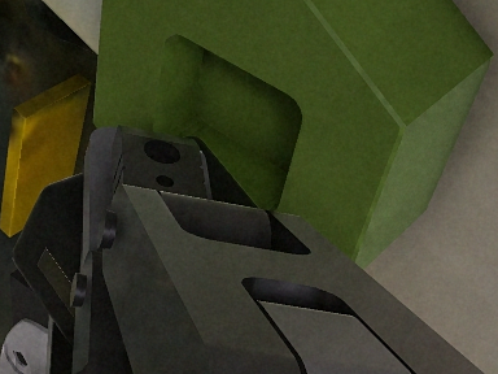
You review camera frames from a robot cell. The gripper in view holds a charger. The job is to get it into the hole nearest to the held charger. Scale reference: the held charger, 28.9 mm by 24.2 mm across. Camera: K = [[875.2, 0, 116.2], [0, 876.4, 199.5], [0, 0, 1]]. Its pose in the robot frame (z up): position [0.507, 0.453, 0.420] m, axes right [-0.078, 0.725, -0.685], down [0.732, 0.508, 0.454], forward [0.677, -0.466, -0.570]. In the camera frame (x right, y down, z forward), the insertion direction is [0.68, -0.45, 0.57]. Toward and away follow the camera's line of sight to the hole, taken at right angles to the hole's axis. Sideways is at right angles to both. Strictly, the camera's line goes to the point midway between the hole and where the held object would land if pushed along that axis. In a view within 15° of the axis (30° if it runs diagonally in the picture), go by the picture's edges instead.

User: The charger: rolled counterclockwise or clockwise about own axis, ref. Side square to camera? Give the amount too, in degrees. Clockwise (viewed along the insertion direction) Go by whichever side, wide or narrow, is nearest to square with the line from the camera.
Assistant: Counterclockwise, 21°

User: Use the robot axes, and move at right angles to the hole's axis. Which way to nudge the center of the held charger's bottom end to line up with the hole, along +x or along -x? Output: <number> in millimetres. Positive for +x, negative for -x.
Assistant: -15

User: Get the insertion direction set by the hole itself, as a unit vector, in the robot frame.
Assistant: [0.00, 0.00, -1.00]

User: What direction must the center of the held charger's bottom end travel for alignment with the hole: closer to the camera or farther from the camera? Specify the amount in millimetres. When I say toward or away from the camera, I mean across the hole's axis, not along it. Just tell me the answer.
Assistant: Closer, 9 mm

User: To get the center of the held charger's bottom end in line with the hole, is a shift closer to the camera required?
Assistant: Yes

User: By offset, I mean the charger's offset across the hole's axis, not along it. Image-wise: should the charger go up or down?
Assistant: Up

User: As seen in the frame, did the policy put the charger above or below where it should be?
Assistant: Below

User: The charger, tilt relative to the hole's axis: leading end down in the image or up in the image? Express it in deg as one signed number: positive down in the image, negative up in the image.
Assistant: 10

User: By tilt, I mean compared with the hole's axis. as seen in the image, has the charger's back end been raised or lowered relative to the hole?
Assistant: it's been raised.

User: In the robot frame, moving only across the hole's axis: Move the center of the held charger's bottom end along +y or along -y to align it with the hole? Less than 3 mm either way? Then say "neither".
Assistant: -y

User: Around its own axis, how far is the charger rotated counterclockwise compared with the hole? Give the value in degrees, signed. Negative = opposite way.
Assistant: -16

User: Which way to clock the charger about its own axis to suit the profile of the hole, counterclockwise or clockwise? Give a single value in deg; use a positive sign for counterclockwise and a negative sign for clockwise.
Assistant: 16

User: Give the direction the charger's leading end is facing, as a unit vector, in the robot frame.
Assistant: [0.14, 0.11, -0.98]
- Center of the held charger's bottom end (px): [216, 212]
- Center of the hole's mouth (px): [221, 125]
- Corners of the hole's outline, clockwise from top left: [166, 27], [307, 105], [274, 221], [151, 141]
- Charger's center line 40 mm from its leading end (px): [67, 278]
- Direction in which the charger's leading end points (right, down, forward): [0.74, -0.29, 0.61]
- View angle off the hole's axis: 47°
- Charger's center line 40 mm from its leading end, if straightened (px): [80, 314]
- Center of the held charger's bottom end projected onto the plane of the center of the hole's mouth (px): [236, 197]
